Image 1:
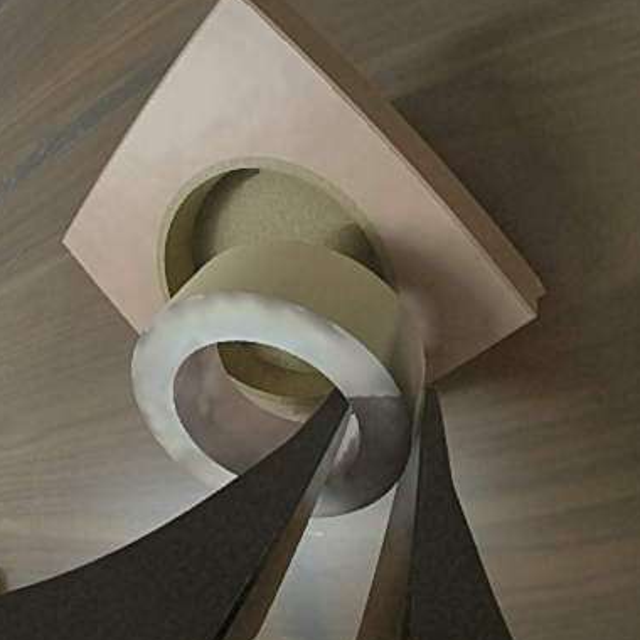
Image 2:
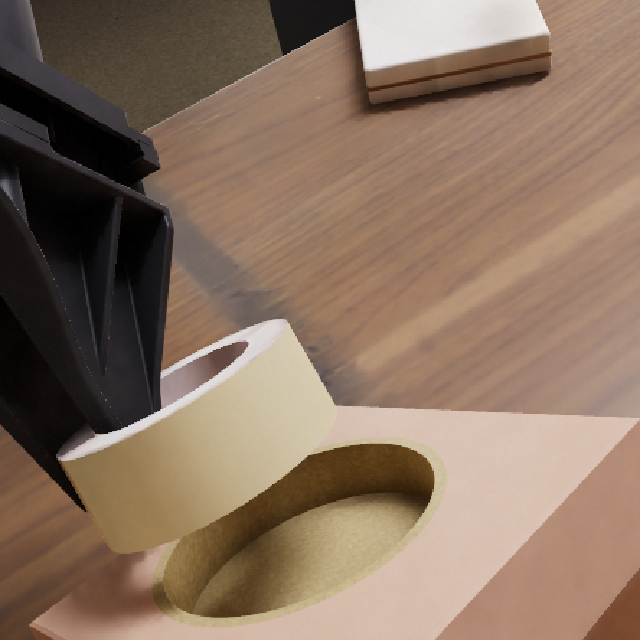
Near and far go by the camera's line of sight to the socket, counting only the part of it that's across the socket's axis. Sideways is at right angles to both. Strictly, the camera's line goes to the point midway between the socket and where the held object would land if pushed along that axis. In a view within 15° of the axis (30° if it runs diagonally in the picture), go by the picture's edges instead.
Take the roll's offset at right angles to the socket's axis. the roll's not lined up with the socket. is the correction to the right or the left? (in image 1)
to the left

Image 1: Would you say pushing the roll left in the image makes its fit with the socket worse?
No

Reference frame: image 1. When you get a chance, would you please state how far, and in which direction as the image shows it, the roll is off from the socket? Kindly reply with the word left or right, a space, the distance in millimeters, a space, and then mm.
right 19 mm

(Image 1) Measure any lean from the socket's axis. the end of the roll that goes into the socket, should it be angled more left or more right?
right

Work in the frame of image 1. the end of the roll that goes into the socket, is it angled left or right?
left

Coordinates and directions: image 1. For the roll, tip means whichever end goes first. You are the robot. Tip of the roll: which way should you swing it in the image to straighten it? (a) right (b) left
a
